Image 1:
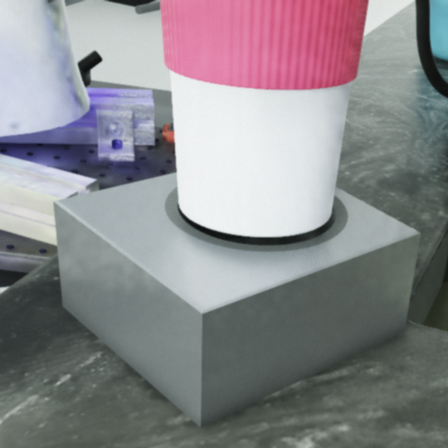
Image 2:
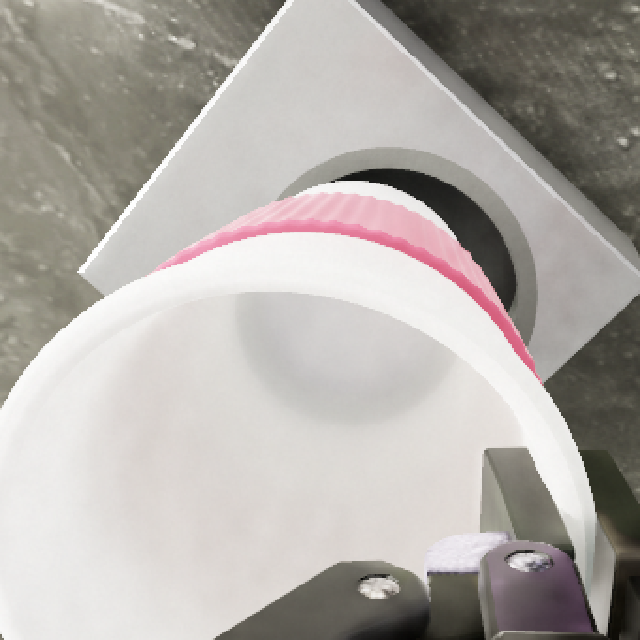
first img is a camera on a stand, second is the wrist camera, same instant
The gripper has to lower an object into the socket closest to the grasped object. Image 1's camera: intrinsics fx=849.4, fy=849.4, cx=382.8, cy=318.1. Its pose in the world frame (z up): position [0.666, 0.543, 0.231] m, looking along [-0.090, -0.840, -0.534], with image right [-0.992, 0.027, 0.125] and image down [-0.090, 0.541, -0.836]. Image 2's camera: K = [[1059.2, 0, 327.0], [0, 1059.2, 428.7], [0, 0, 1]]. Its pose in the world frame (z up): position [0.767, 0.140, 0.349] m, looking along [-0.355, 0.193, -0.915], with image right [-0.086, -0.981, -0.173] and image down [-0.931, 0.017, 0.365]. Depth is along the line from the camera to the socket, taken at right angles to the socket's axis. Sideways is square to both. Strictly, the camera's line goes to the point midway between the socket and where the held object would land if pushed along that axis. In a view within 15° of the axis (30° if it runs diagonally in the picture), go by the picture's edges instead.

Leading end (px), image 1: (256, 209)
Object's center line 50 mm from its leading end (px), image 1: (260, 98)
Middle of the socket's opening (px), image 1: (258, 208)
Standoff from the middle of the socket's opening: 3.9 mm
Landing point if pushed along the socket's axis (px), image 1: (255, 216)
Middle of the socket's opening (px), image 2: (387, 298)
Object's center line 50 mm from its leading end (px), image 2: (339, 352)
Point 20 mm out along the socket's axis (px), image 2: (378, 316)
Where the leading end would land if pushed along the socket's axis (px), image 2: (355, 298)
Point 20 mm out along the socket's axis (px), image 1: (260, 167)
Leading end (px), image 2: (353, 302)
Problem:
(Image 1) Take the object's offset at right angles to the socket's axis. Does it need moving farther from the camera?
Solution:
Yes.
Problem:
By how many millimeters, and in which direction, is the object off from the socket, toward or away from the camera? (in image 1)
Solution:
9.4 mm toward the camera
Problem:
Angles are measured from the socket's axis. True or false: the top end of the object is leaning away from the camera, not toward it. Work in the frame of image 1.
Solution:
True
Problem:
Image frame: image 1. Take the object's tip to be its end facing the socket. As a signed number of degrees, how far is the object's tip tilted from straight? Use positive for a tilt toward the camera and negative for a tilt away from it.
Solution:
+5°
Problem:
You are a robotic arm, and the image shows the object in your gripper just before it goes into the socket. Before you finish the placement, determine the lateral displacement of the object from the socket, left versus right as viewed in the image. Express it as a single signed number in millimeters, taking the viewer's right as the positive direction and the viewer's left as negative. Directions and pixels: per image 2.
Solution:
-8.1 mm
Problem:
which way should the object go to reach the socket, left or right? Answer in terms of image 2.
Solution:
right
